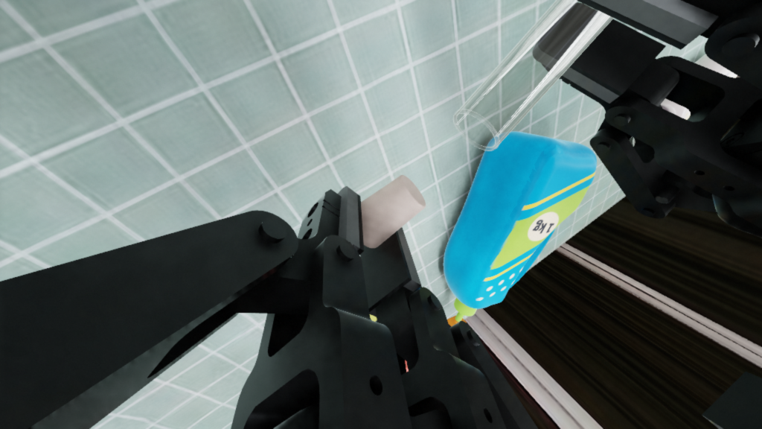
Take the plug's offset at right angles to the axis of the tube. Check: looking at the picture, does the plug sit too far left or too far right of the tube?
Too far left
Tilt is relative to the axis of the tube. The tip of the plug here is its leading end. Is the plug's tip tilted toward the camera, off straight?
Yes.
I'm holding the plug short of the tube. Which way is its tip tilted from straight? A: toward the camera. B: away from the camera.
A
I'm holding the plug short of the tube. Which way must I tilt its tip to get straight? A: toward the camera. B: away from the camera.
B
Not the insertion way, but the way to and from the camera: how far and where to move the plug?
3.6 mm closer to the camera
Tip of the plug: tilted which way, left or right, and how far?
12° to the right
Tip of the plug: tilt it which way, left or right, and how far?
12° to the left
